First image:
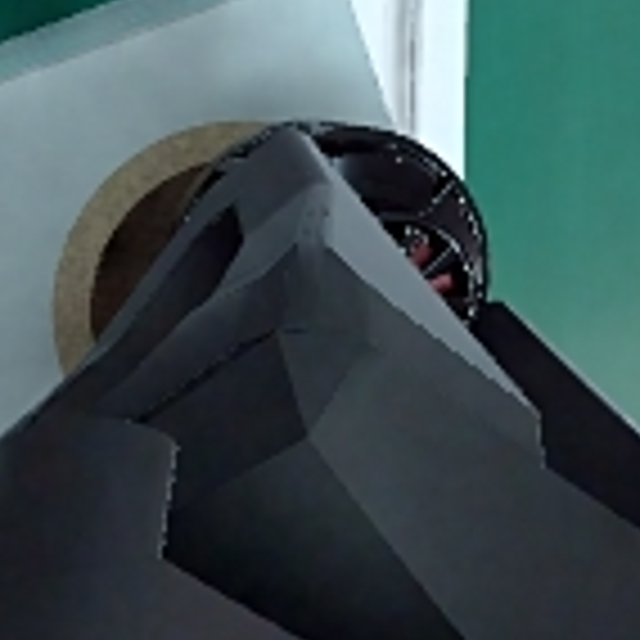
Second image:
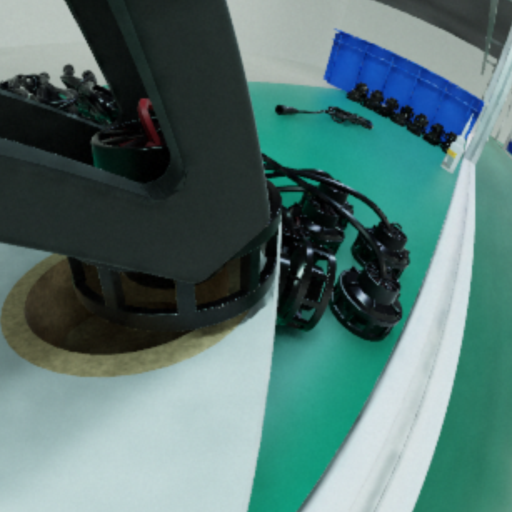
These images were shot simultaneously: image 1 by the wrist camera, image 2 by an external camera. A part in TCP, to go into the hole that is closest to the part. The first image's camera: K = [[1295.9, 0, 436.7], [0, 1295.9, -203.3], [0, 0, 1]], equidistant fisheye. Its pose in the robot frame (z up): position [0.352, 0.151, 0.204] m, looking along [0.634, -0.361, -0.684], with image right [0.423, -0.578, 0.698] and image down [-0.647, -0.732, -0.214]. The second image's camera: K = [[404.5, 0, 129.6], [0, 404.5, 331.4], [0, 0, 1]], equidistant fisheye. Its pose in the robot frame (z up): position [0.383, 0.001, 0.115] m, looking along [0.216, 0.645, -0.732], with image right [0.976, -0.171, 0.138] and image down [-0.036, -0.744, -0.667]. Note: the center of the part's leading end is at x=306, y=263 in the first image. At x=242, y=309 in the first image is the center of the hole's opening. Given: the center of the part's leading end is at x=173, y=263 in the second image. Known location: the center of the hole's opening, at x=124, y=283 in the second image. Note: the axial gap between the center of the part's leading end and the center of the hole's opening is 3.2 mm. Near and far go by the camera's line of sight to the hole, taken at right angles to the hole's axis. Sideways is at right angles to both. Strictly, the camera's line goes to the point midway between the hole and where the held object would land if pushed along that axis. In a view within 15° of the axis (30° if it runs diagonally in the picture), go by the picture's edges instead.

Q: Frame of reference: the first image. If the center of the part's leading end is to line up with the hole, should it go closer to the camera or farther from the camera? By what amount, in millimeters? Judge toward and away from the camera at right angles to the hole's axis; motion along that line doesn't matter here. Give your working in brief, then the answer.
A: The first image: leading end at x=306, y=263, hole at x=242, y=309
The second image: leading end at x=173, y=263, hole at x=124, y=283
Let g be the gap along the axis, d the offset away from the first image's camera, and s the offset downward in the first image
s ≈ -9.3 mm
In the first image it looks 3.9 mm out along the axis: 0.35 g + 0.93 d + 0.07 s = 3.9
In the second image it looks 2.0 mm out along the axis: 0.85 g - 0.51 d - 0.13 s = 2.0
Solving: g = 3.2 mm, d = 3.7 mm
So: 3.7 mm closer
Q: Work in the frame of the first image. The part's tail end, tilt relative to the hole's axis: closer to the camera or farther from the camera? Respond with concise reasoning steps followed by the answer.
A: Leading end at x=306, y=263
10 mm back along its center line: x=337, y=278
If it were straight, that would be at x=334, y=275
The difference has a component of 3.9 px farther from the camera
At about 7.47 px/mm, that's 3.9 / 7.47 = 0.5 mm
Its tail end leans asin(0.5 / 10) = 3° that way, so its leading end points closer to the camera
So: farther
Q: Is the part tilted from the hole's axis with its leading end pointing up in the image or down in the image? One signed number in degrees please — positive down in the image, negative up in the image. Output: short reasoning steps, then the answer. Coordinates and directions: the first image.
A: Leading end at x=306, y=263
10 mm back along its center line: x=337, y=278
If it were straight, that would be at x=334, y=275
The difference has a component of 1.1 px down in the image
At about 7.97 px/mm, that's 1.1 / 7.97 = 0.1 mm
Its tail end leans asin(0.1 / 10) = 1° that way, so its leading end points up in the image
So: -1
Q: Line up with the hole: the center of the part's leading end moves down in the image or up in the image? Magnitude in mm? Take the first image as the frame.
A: 9.3 mm down
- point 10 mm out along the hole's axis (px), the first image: x=267, y=324
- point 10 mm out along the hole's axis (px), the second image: x=115, y=238
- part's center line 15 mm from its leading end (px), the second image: x=165, y=190
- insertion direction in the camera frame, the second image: [0.15, 0.77, 0.62]
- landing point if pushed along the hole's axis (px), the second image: x=175, y=277
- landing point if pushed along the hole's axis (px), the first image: x=298, y=260
